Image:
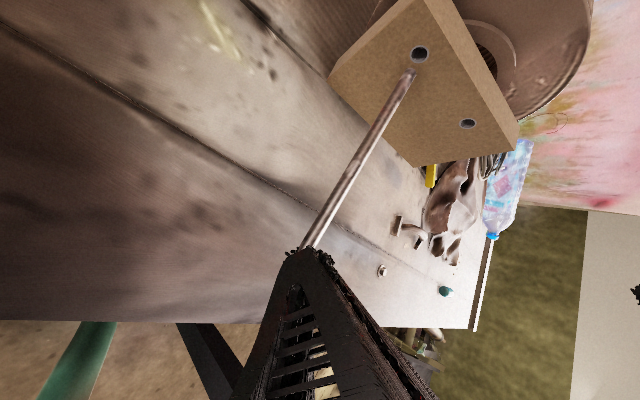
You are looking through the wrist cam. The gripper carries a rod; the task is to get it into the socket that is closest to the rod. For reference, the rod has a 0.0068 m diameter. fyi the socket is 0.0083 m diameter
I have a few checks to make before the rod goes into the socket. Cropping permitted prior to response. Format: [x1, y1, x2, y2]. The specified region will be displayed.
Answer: [340, 20, 440, 120]
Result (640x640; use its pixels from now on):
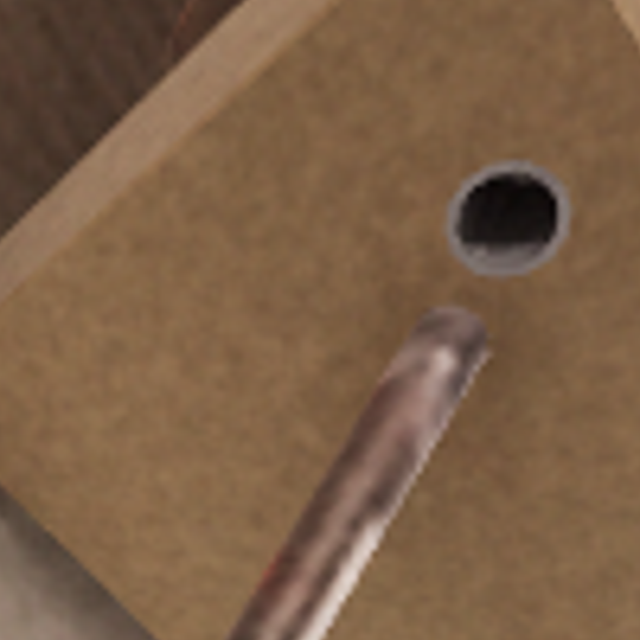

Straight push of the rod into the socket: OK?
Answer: No. Tilt the rod's rear end 7° right and 3° closer to the camera, pivoting on its leading end. Move the rod 1 mm right and 3 mm closer to the camera. Then push it straight in.
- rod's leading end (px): (449, 341)
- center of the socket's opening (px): (506, 221)
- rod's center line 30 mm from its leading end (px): (291, 608)
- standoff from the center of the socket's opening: 10 mm
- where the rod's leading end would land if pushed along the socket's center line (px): (484, 257)
